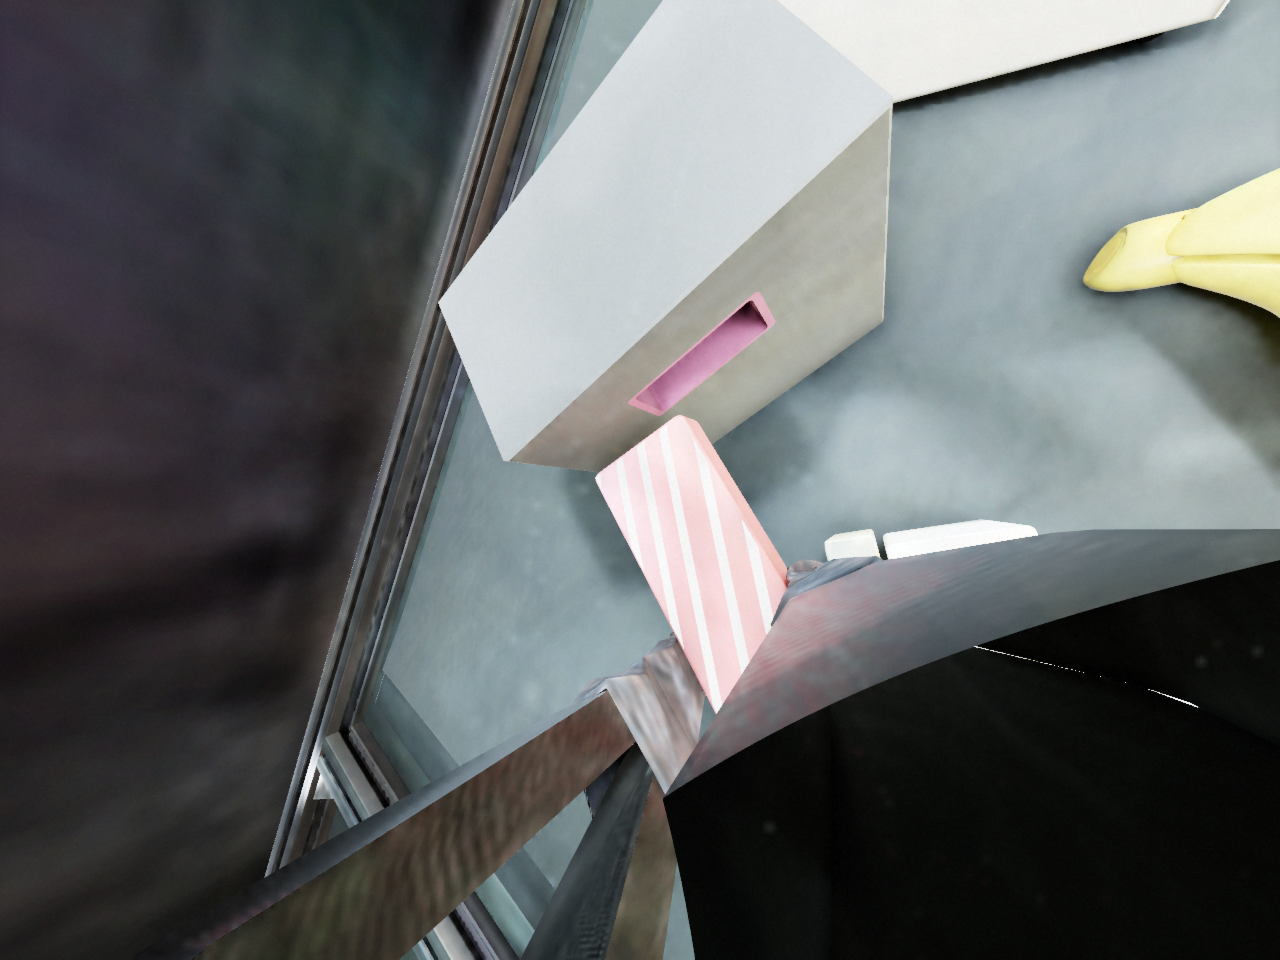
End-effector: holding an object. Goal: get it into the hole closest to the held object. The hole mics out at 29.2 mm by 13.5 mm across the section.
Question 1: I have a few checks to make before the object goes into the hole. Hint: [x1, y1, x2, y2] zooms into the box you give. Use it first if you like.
[420, 280, 960, 820]
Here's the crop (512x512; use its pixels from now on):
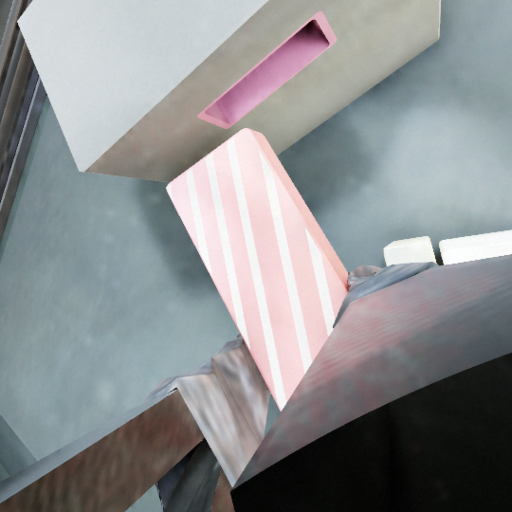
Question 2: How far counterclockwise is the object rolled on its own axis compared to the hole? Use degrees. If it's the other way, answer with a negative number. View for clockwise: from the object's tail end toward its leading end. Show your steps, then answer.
Across its leading end, its midline runs from [173, 186] to [254, 127]
Matched to the hole, that would run from [174, 186] to [254, 127]
So it's rolled about 1° clockwise
Final answer: -1
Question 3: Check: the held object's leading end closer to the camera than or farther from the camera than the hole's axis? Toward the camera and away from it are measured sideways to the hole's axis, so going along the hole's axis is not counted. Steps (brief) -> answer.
Leading end at [211, 158], hole at [266, 78]
Gap along the axis ≈ 7.6 mm
Pushed straight in, it lands at [197, 133]
Its miss has a component of 8.5 px farther from the camera
Scale that way ≈ 2.01 px/mm
Offset = 8.5 / 2.01 = 4.2 mm
Final answer: farther
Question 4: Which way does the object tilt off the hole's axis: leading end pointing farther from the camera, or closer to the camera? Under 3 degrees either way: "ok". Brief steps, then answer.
Leading end at [211, 158]
30 mm back along its center line: [276, 274]
If it were straight, that would be at [276, 274]
The difference has a component of 1.5 px farther from the camera
At about 0.61 px/mm, that's 1.5 / 0.61 = 2.5 mm
Its tail end leans asin(2.5 / 30) = 5° that way, so its leading end points closer to the camera
Final answer: closer
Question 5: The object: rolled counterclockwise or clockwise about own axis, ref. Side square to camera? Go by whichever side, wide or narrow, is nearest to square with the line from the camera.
counterclockwise
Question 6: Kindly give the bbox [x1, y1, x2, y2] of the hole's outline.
[203, 17, 330, 124]
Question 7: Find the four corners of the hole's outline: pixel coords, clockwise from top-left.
[203, 112], [314, 17], [330, 44], [230, 124]
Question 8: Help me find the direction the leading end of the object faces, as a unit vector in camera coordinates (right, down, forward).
[-0.47, -0.85, 0.23]
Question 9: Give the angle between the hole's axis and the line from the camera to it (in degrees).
62
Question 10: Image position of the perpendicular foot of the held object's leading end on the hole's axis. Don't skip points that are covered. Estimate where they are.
[284, 104]
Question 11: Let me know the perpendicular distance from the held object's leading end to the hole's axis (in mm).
20.4
